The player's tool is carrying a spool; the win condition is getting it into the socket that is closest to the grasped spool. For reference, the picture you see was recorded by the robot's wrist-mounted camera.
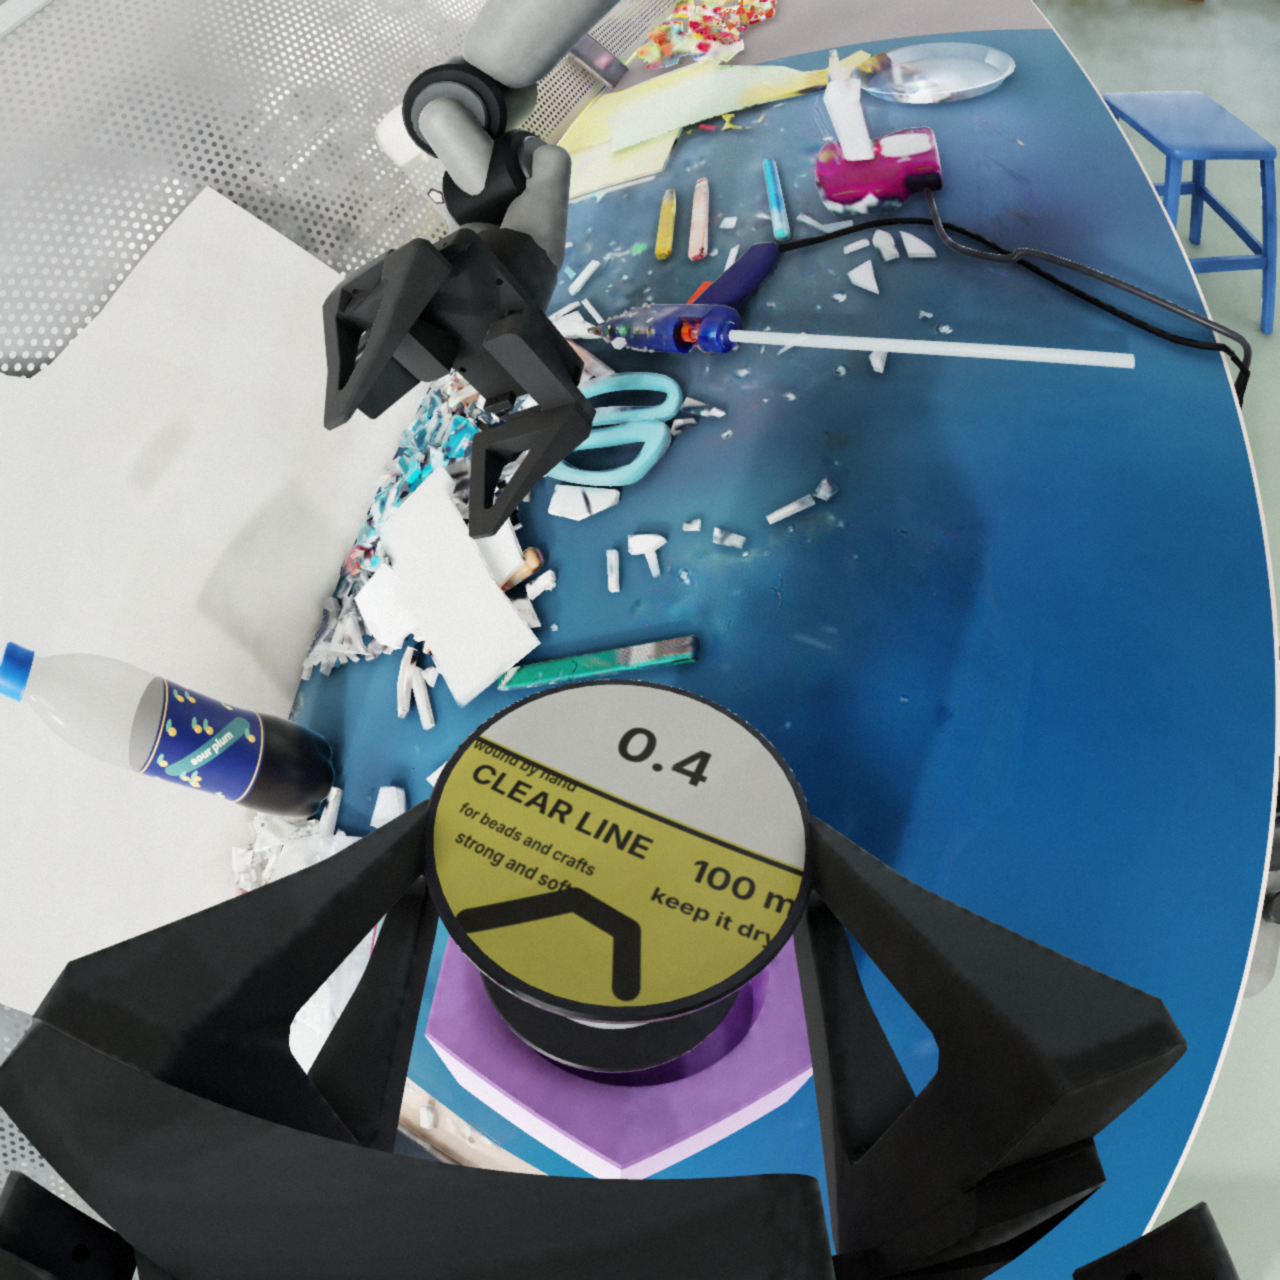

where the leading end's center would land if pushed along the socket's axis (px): (612, 956)
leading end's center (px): (612, 943)
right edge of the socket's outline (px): (768, 958)
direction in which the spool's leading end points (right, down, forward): [-0.06, 0.73, 0.68]
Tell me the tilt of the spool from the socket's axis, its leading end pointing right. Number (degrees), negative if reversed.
-1.2
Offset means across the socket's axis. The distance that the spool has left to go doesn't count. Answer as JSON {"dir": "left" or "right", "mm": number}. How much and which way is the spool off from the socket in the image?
{"dir": "left", "mm": 5.3}
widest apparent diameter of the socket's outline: 276 px
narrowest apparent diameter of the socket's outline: 234 px
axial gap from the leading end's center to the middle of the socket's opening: 7.5 mm
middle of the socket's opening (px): (632, 957)
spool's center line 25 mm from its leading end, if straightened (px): (613, 891)
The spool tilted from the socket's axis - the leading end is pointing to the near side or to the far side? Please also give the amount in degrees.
9.6 deg to the far side
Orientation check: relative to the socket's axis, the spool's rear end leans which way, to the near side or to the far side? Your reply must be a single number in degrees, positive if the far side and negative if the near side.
-9.6
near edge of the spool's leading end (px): (604, 1073)
